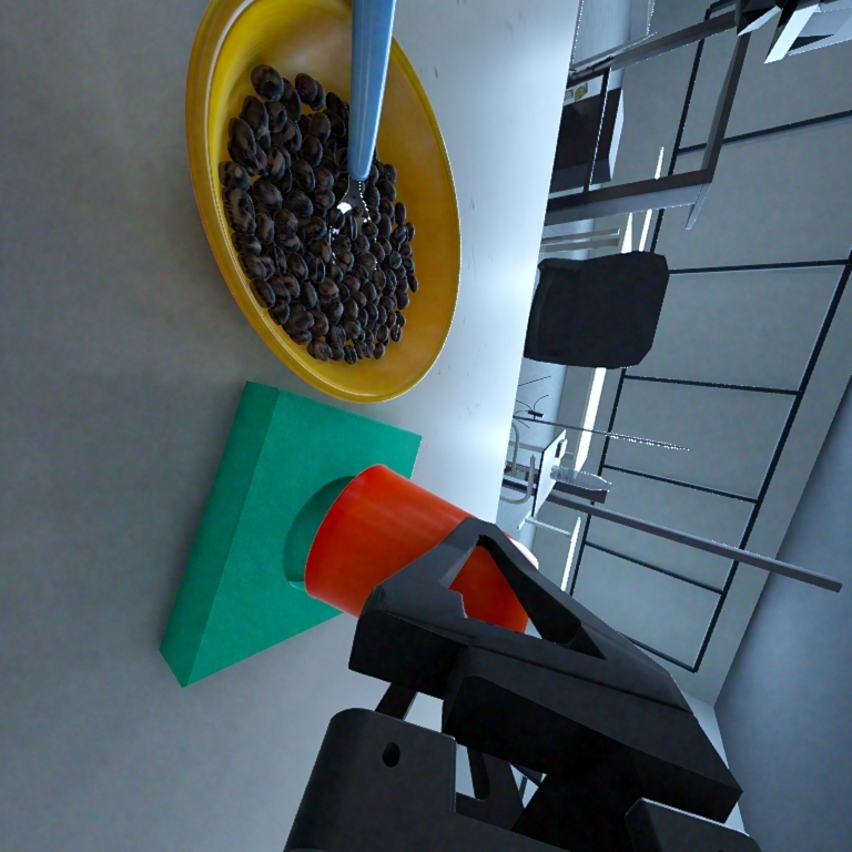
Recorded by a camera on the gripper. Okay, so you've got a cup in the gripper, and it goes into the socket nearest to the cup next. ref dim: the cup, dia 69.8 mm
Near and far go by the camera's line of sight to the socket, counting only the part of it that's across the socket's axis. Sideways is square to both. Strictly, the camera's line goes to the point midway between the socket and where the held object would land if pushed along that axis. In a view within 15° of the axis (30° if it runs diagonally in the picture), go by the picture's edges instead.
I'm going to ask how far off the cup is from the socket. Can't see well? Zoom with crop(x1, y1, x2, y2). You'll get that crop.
crop(140, 310, 580, 750)
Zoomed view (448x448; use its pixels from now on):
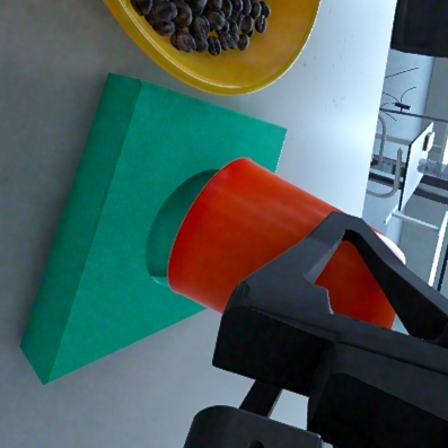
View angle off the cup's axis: 68.0°
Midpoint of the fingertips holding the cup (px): [329, 267]
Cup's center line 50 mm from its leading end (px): [307, 268]
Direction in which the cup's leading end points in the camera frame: [-0.89, -0.33, 0.30]
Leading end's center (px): [218, 221]
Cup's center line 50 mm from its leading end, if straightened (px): [300, 265]
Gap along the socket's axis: 26.9 mm
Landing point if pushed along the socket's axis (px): [184, 203]
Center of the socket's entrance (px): [200, 226]
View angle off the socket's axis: 50.5°
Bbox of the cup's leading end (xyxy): [166, 157, 254, 291]

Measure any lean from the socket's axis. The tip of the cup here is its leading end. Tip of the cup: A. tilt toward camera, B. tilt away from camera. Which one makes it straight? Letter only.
B

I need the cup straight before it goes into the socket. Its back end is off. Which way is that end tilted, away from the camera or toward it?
Away from the camera.

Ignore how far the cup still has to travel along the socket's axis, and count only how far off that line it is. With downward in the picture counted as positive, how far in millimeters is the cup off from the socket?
-6.5 mm

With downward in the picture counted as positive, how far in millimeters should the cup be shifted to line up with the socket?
+6.5 mm

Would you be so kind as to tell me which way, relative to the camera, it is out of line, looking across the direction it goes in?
Toward the camera

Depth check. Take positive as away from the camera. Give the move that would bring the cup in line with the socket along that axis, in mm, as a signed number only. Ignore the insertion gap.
+22.5
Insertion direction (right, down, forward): [-0.83, -0.20, 0.52]
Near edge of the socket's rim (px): [161, 205]
